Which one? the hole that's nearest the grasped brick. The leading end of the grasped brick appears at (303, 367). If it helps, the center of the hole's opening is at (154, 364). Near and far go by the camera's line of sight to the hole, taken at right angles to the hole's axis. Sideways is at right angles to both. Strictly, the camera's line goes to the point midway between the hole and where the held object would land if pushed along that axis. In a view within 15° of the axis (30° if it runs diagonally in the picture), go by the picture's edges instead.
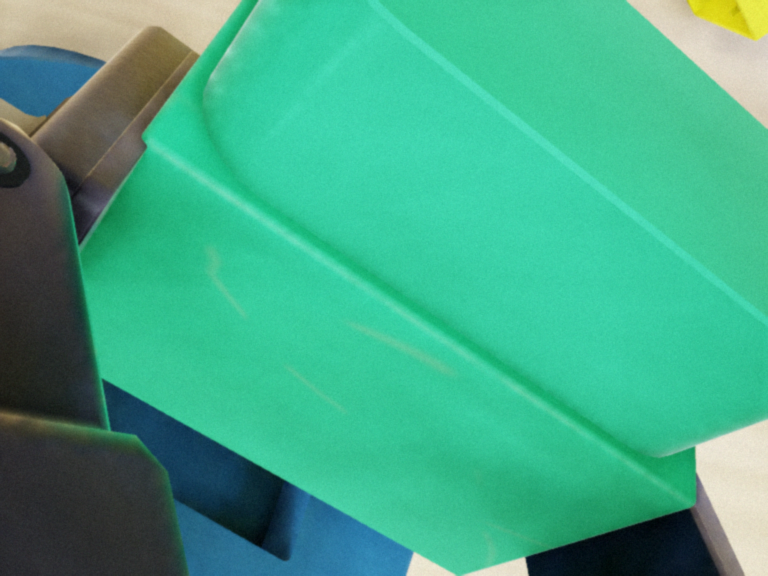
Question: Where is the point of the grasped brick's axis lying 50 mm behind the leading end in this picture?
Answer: (574, 160)

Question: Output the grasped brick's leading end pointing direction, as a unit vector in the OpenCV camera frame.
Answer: [-0.56, 0.44, 0.70]

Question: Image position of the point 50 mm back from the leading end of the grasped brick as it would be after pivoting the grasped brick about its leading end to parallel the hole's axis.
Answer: (608, 179)

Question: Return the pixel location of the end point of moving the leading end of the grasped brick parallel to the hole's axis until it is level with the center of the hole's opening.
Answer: (207, 426)

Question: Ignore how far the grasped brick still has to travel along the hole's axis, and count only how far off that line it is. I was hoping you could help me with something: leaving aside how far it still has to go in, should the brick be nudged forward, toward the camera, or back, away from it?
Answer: forward

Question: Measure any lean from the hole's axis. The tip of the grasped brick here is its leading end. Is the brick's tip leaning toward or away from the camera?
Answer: It's leaning away from the camera.

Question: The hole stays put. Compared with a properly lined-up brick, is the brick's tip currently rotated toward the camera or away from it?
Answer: The tip is rotated 4° away from the camera.

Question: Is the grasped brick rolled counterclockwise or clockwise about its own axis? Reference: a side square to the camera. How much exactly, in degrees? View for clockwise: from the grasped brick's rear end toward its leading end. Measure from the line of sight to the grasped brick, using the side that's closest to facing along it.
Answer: counterclockwise, 26°

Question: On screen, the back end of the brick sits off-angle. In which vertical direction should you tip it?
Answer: Down

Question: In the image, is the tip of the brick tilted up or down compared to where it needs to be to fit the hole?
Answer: down
